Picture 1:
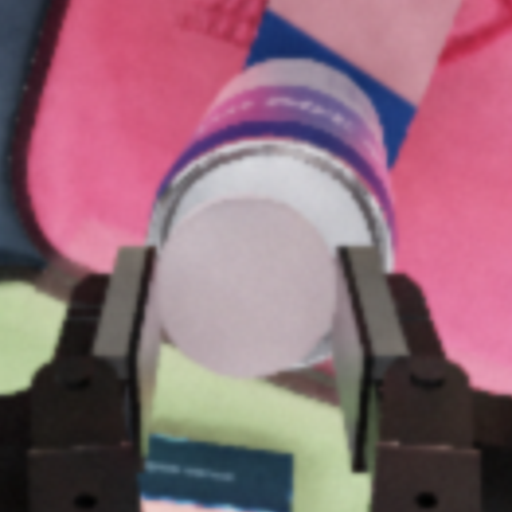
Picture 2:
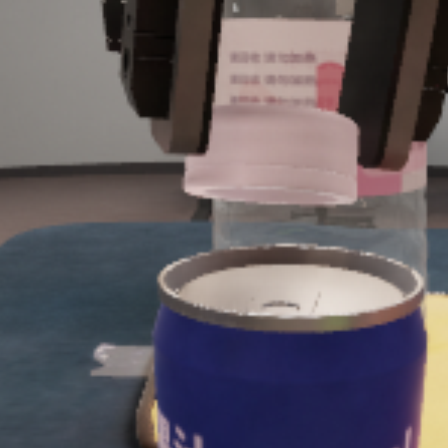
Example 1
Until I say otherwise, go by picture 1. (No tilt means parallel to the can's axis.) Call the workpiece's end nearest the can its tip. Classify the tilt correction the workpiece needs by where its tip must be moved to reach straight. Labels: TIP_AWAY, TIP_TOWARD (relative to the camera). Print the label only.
TIP_TOWARD
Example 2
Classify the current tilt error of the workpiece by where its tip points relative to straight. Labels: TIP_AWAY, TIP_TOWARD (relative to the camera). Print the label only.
TIP_AWAY
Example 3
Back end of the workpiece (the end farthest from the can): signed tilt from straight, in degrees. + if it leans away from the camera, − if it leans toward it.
-16°
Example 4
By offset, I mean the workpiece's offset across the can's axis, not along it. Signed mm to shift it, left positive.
-3.8 mm
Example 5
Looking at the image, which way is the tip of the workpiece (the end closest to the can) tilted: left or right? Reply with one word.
left
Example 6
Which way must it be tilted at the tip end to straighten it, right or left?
right
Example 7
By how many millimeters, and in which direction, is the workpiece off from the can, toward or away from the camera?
1.4 mm toward the camera
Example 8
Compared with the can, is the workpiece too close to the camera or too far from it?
Too close
